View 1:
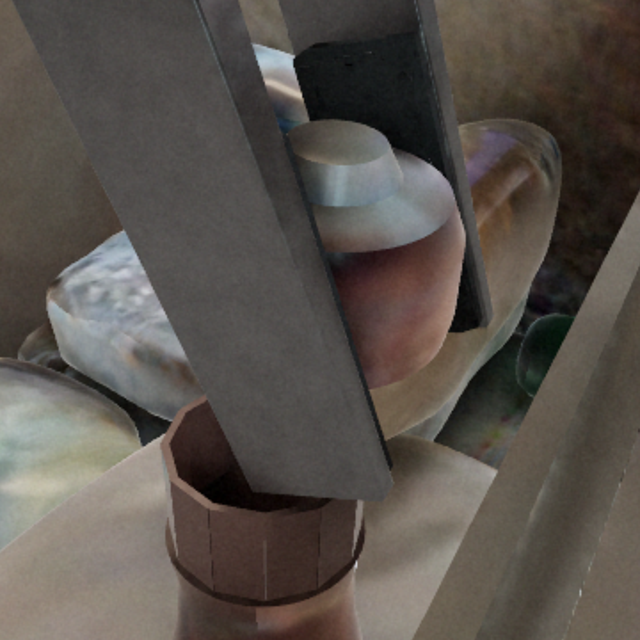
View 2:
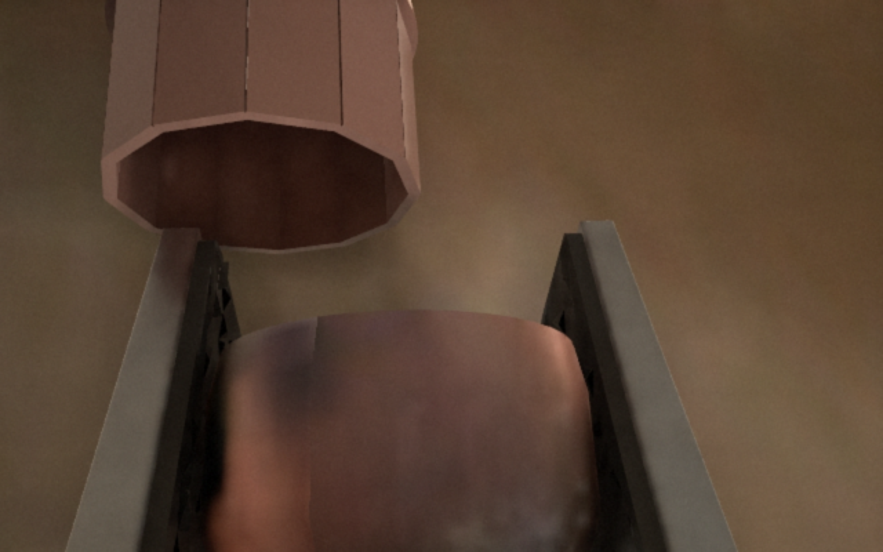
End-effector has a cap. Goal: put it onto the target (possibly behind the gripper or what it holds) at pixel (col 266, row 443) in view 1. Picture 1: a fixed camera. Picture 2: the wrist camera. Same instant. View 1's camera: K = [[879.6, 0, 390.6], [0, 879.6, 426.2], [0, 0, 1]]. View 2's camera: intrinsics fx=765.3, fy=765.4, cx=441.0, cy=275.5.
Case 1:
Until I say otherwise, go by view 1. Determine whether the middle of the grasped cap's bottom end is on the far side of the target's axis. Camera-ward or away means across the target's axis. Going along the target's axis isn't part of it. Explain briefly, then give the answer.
View 1: leading end at (330, 317), target at (266, 443)
View 2: leading end at (399, 362), target at (267, 196)
Let g be the gap along the axis, d the offset away from view 1's camera, and s the offset to the right in view 1
s ≈ 10.1 mm
In view 1 it looks 20.7 mm out along the axis: 0.74 g + 0.67 d - 0.03 s = 20.7
In view 2 it looks 17.8 mm out along the axis: 0.9 g - 0.25 d + 0.36 s = 17.8
Solving: g = 18.7 mm, d = 10.7 mm
Answer: Yes
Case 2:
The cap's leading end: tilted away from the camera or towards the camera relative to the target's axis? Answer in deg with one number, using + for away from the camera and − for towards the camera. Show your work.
Leading end at (330, 317)
30 mm back along its center line: (337, 144)
If it were straight, that would be at (339, 142)
The difference has a component of 2.0 px towards the camera
At about 2.92 px/mm, that's 2.0 / 2.92 = 0.7 mm
Its back end leans asin(0.7 / 30) = 1° that way, so its leading end points away from the camera
Answer: +1
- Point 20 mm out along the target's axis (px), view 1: (266, 347)
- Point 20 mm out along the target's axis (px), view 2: (265, 371)
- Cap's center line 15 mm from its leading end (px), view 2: (402, 502)
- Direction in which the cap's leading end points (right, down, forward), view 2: [-0.04, -0.94, 0.34]
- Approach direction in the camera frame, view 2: [-0.07, -0.94, 0.34]
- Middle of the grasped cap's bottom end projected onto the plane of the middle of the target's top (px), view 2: (391, 208)
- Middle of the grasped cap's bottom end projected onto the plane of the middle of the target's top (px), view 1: (326, 404)
